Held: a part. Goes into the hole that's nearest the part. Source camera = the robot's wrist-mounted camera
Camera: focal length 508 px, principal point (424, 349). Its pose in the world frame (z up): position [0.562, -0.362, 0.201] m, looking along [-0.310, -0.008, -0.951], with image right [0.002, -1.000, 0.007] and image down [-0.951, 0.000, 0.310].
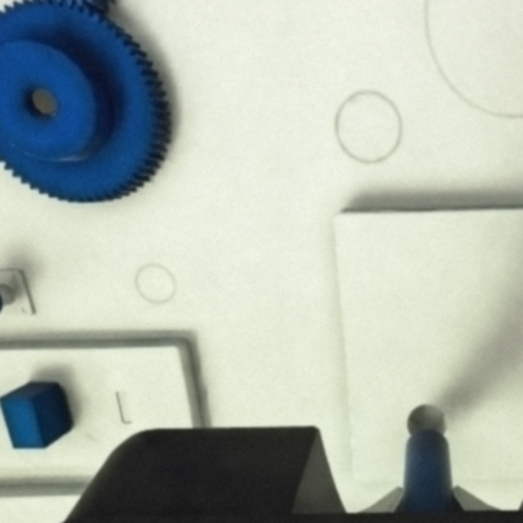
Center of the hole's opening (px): (426, 424)
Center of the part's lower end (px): (427, 447)
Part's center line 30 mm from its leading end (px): (428, 497)
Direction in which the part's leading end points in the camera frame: [0.00, -0.34, 0.94]
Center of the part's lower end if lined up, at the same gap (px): (427, 442)
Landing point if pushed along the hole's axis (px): (426, 428)
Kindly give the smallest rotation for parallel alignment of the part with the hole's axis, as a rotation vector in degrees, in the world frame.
[0, 2, 0]
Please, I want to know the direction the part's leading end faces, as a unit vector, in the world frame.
[0.03, -0.01, -1.00]
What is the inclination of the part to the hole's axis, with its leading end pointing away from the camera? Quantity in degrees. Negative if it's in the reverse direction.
-2
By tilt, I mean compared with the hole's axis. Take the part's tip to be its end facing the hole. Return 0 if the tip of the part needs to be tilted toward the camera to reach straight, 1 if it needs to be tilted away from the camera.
1
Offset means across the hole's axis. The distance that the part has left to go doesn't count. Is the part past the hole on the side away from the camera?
Yes
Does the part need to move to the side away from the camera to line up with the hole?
No
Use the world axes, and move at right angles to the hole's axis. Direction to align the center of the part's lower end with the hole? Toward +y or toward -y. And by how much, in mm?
+y, 0.1 mm
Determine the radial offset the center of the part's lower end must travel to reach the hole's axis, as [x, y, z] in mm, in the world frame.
[1.9, 0.1, 0.0]
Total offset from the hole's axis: 1.9 mm
